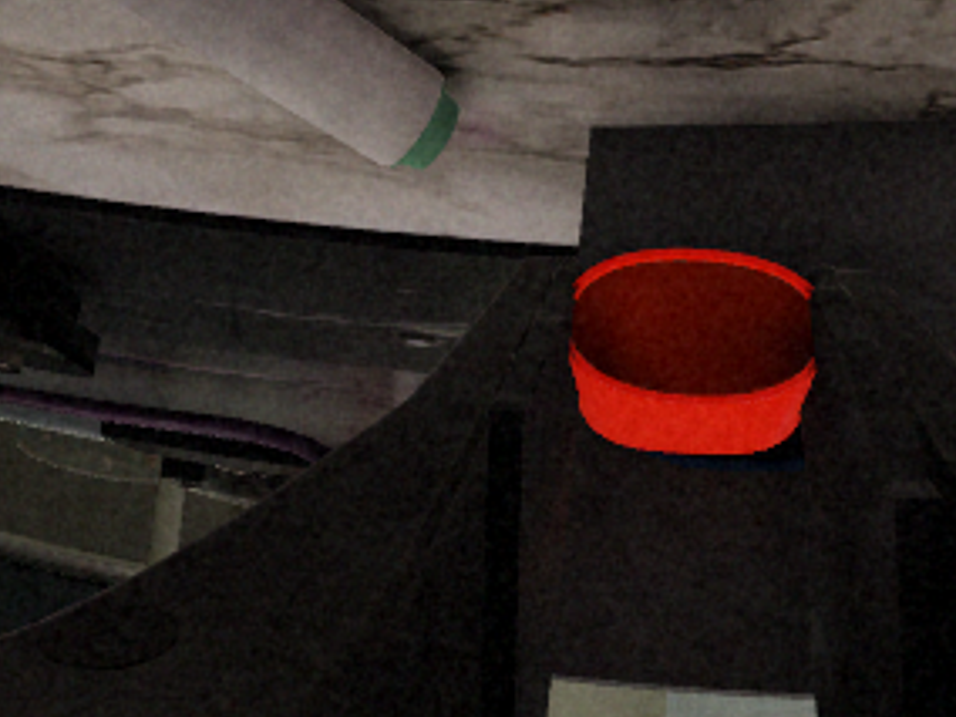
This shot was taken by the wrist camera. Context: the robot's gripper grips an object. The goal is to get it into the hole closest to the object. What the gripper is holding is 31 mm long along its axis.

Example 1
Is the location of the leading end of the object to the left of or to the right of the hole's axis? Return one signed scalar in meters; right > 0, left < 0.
-0.0062
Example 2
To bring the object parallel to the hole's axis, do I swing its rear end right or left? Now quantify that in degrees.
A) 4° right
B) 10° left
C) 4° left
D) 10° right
B
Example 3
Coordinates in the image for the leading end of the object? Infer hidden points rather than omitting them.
(691, 385)
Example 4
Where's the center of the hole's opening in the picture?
(747, 390)
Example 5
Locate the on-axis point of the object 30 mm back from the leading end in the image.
(694, 326)
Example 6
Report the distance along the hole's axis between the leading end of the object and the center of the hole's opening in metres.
Hard to tell when looking along the axis: about 0.0000 to 0.0160 m. A look from the side would help.
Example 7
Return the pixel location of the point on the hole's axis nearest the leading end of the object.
(743, 385)
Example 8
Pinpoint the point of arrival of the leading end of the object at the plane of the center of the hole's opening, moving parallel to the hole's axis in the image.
(696, 390)
